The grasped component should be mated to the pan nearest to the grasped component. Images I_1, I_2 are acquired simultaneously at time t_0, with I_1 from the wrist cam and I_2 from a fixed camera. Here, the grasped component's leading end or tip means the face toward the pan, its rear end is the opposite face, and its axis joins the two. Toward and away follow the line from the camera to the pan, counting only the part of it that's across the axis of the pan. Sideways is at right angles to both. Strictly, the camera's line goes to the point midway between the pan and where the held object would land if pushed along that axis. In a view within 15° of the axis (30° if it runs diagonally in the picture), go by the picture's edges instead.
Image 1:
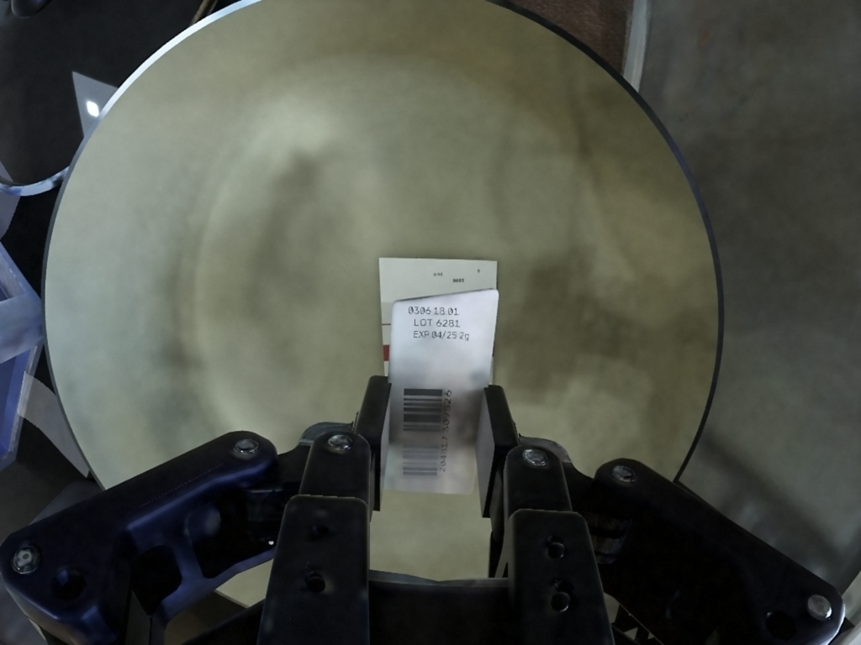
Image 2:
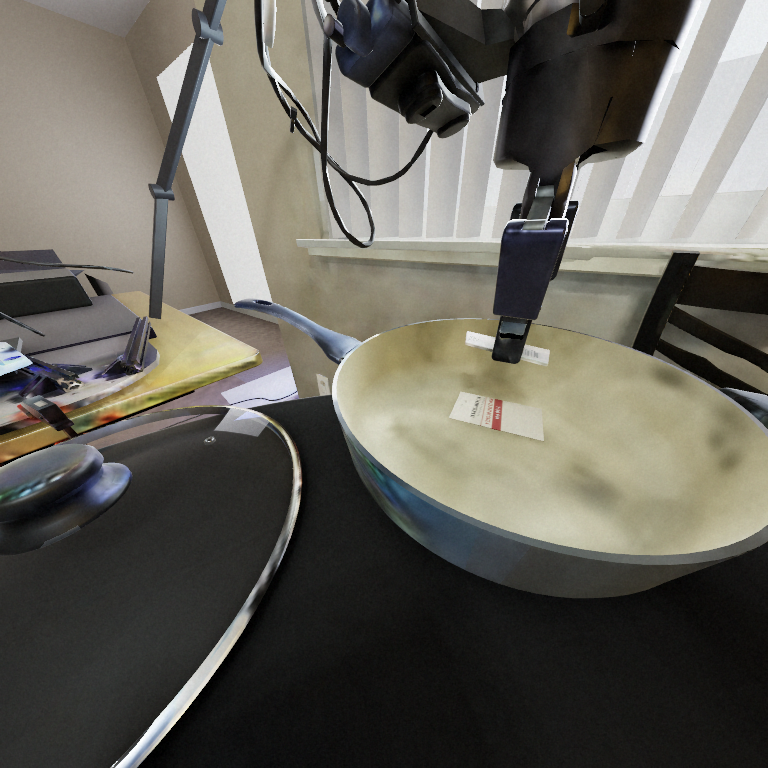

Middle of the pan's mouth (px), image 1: x=344, y=402
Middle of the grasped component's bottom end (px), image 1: x=434, y=401
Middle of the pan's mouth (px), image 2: x=504, y=371
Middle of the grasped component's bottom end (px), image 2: x=503, y=348
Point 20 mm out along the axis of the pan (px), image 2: x=510, y=348
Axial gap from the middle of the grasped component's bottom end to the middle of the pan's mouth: 7.3 mm
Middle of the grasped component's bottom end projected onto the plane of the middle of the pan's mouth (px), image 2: x=501, y=356
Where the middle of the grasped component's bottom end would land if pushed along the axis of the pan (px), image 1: x=433, y=391
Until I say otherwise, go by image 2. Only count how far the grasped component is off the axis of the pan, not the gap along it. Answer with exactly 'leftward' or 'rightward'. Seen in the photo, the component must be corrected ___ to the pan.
rightward
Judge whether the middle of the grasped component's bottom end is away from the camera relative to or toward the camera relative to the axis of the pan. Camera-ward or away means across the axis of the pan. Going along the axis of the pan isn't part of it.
Away
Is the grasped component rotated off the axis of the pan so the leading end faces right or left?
Left
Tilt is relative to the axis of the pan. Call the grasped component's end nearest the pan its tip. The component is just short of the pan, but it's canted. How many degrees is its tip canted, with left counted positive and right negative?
+5°
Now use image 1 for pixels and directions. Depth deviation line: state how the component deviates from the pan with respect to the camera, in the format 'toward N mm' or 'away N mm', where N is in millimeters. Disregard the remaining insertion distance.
toward 9.6 mm
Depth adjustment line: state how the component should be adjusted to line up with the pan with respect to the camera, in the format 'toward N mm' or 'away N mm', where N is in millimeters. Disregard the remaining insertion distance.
away 9.6 mm
